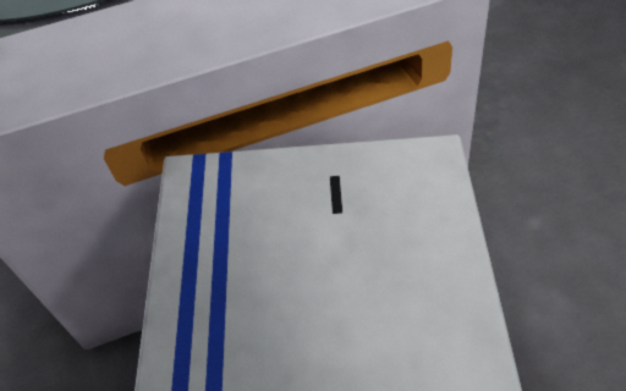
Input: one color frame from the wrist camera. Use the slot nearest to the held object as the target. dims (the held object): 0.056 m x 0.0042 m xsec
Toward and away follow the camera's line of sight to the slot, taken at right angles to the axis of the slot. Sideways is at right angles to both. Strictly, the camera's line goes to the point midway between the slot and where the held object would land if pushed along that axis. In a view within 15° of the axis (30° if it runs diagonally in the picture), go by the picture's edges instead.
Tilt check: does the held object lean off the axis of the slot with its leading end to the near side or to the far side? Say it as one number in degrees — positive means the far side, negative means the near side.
-4

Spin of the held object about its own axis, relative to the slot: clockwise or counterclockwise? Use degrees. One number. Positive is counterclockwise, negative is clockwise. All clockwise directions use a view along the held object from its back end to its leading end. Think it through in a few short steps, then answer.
Across its leading end, its midline runs from (170, 160) to (454, 139)
Matched to the slot, that would run from (171, 162) to (454, 137)
So it's rolled about 1° clockwise
Final answer: -1

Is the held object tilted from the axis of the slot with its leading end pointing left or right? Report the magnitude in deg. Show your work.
Leading end at (311, 149)
30 mm back along its center line: (319, 295)
If it were straight, that would be at (375, 270)
The difference has a component of 62.2 px left
At about 6.27 px/mm, that's 62.2 / 6.27 = 9.9 mm
Its back end leans asin(9.9 / 30) = 19° that way, so its leading end points right
Final answer: 19° right
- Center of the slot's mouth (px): (288, 112)
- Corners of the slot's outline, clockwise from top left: (137, 143), (422, 52), (421, 85), (151, 173)
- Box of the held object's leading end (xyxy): [167, 131, 455, 166]
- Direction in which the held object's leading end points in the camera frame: [-0.04, -0.83, 0.55]
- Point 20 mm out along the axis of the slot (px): (322, 177)
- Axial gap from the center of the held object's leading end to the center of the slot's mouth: 12.3 mm
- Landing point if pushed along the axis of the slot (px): (291, 112)
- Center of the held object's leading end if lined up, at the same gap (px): (308, 150)
